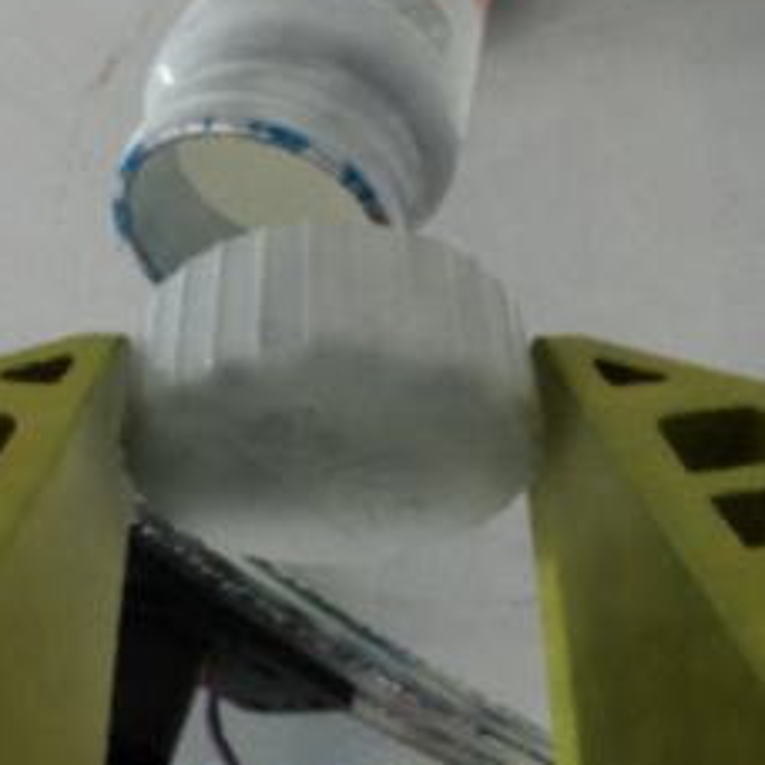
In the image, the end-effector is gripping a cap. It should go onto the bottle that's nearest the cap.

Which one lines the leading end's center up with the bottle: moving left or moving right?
left
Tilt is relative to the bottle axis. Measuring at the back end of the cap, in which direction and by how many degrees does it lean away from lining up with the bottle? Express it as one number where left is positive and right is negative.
-14°
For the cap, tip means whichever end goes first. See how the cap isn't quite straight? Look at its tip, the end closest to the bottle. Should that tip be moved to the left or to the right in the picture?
Right
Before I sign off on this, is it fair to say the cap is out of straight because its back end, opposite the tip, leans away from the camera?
No
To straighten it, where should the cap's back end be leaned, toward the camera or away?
It should be leaned away from the camera.
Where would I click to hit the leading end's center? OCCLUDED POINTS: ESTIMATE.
(330, 359)
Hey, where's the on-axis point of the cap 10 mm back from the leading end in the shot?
(332, 435)
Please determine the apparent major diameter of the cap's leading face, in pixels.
388
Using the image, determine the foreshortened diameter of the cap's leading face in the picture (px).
243
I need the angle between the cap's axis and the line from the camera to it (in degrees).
51
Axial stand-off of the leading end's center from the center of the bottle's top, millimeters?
12 mm
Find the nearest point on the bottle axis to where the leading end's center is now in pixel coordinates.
(217, 319)
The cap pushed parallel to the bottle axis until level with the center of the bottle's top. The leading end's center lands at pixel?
(354, 280)
